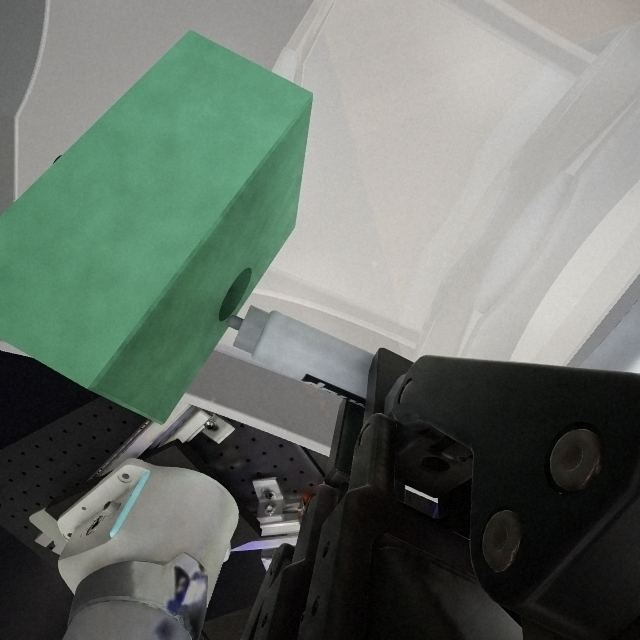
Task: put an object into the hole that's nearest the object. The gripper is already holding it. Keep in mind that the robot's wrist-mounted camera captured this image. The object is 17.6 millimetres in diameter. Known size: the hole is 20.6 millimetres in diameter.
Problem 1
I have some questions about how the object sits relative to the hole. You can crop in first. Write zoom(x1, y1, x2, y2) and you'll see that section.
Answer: zoom(90, 220, 420, 550)
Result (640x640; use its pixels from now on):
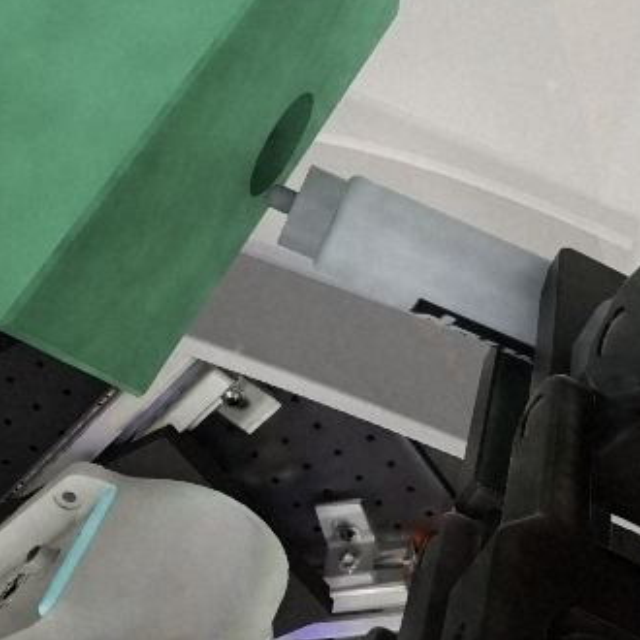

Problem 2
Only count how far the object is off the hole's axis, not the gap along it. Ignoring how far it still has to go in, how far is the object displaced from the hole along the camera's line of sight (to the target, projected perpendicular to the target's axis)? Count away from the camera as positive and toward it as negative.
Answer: -8.0 mm

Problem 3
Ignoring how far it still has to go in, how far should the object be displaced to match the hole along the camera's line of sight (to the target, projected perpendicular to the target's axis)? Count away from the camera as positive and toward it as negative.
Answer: +8.0 mm

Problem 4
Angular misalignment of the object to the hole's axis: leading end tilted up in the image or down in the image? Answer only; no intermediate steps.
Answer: Down

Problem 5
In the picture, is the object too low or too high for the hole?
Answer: It's too low in the picture.

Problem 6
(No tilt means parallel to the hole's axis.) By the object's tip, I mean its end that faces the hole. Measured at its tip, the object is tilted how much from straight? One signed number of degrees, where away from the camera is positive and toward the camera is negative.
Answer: -11°

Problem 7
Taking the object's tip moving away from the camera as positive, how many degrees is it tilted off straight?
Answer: -11°
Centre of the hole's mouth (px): [282, 144]
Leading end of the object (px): [266, 191]
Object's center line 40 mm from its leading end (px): [485, 287]
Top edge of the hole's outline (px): [311, 93]
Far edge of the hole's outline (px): [294, 152]
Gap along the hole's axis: 3.6 mm
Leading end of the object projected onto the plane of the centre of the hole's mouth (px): [246, 181]
